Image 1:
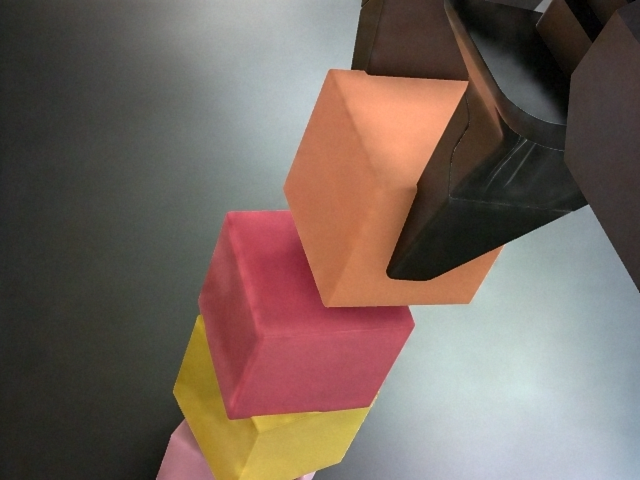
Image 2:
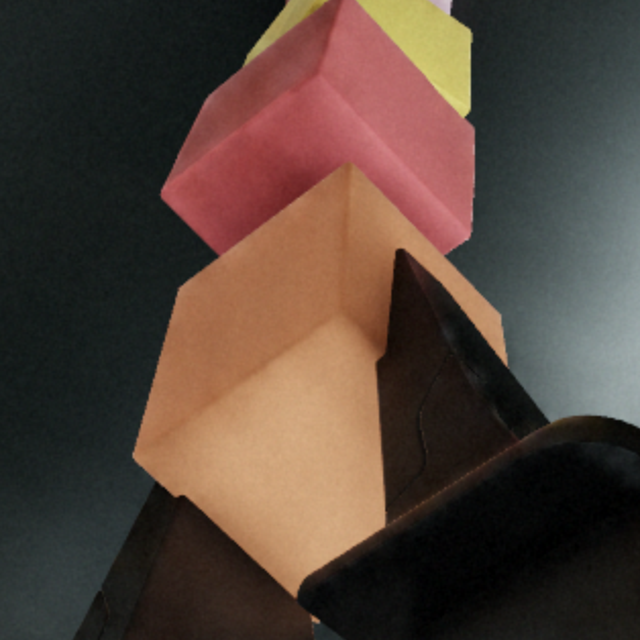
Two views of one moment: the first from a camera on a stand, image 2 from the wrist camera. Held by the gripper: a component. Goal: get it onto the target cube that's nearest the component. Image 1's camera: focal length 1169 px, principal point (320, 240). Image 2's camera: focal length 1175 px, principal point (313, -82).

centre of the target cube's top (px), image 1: (320, 267)
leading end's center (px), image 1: (374, 246)
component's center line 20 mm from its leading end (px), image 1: (405, 181)
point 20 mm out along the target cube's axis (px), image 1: (345, 208)
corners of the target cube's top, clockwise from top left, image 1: (224, 209), (372, 205), (418, 326), (260, 337)
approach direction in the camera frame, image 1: [-0.27, 0.63, 0.73]
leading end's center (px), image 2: (338, 300)
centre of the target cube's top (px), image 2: (312, 217)
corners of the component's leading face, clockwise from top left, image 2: (176, 286), (350, 156), (502, 313), (328, 431)
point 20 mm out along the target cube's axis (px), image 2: (292, 295)
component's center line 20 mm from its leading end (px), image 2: (332, 392)
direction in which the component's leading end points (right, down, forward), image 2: [0.06, -0.32, 0.95]
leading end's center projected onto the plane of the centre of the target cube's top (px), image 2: (345, 265)
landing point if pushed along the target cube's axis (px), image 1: (362, 271)
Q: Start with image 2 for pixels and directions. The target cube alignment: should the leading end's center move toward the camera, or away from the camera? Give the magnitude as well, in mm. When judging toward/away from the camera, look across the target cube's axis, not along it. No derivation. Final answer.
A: 7.2 mm toward
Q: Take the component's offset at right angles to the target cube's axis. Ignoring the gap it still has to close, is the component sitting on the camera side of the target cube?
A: No
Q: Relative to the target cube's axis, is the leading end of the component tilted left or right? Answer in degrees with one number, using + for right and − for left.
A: -4
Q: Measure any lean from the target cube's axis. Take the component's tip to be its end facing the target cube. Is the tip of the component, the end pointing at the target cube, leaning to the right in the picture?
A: No
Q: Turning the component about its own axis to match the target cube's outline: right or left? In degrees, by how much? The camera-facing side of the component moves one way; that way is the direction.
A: 1 degree left
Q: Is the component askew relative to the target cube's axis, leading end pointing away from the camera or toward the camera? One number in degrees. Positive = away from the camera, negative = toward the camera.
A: 1
